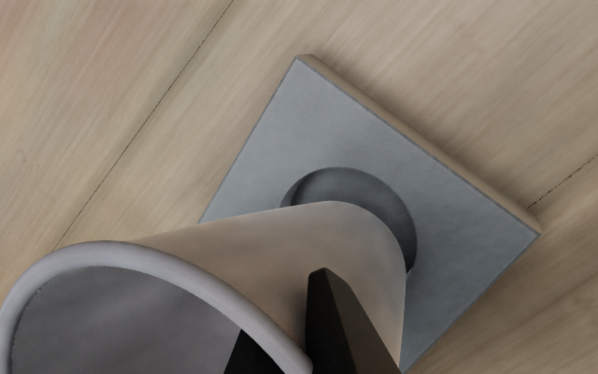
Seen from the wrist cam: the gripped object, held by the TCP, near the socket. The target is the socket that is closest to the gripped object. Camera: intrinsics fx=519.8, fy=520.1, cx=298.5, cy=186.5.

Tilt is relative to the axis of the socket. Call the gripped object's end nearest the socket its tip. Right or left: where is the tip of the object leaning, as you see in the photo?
right

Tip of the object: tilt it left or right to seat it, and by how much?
Left by 3.3°

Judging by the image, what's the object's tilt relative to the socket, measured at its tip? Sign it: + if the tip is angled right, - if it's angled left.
3.3°

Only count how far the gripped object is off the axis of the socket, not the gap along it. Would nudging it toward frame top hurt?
No

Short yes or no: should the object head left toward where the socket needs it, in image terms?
Yes

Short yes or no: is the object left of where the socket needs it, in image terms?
No
